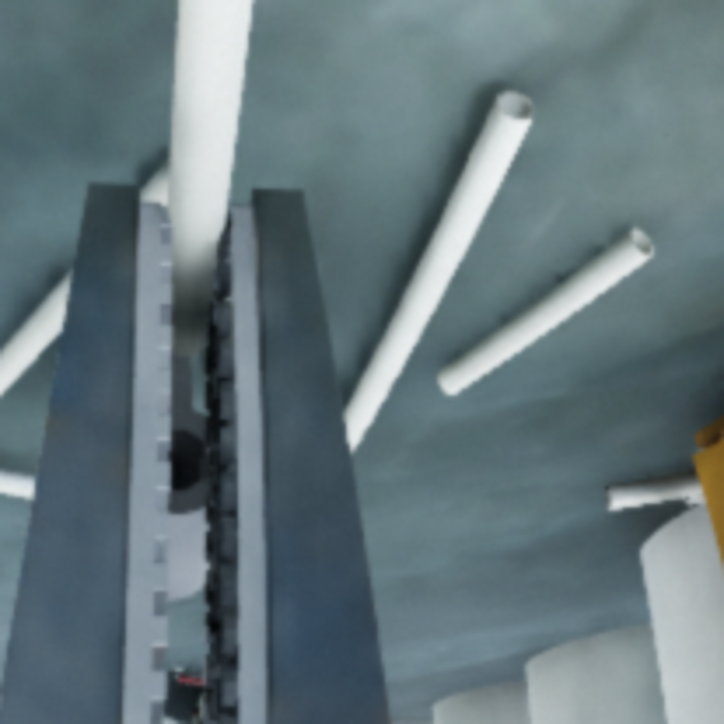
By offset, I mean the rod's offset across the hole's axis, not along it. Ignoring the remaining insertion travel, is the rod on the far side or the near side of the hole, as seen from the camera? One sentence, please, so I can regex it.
It is on the near side.
